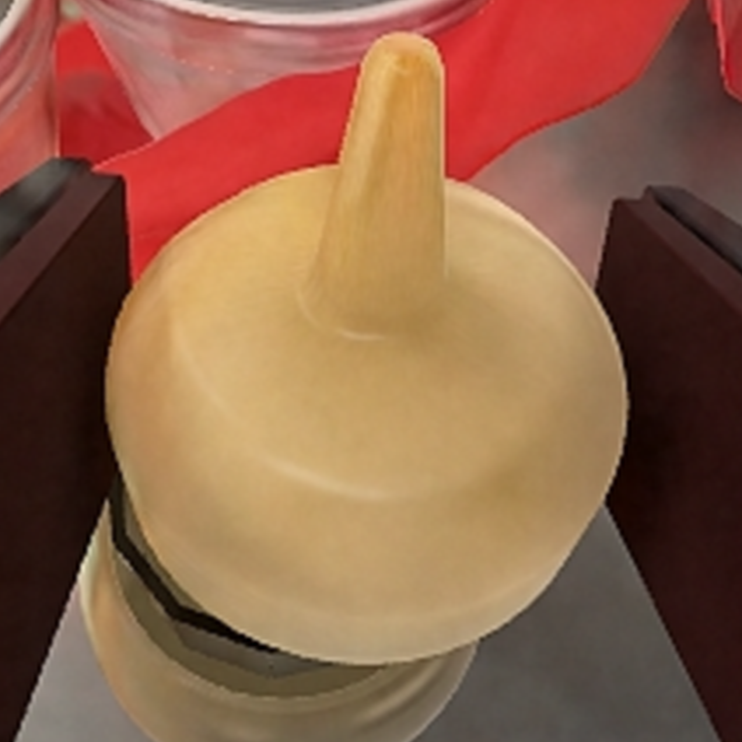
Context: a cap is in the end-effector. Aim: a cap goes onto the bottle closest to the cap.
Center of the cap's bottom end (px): (359, 434)
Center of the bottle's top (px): (288, 462)
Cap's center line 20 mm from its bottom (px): (376, 296)
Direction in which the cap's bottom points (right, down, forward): [-0.05, 0.60, 0.80]
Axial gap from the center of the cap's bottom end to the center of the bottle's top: 7.5 mm
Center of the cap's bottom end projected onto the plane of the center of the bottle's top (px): (354, 465)
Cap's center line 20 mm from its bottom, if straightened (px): (377, 318)

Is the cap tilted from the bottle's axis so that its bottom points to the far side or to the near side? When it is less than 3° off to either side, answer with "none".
Near side

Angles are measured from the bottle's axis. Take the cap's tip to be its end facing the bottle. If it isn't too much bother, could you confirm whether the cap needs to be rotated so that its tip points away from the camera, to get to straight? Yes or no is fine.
Yes

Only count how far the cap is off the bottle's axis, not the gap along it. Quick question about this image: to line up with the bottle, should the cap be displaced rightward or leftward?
It should be displaced leftward.

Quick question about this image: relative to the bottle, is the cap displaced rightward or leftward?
It's displaced rightward.
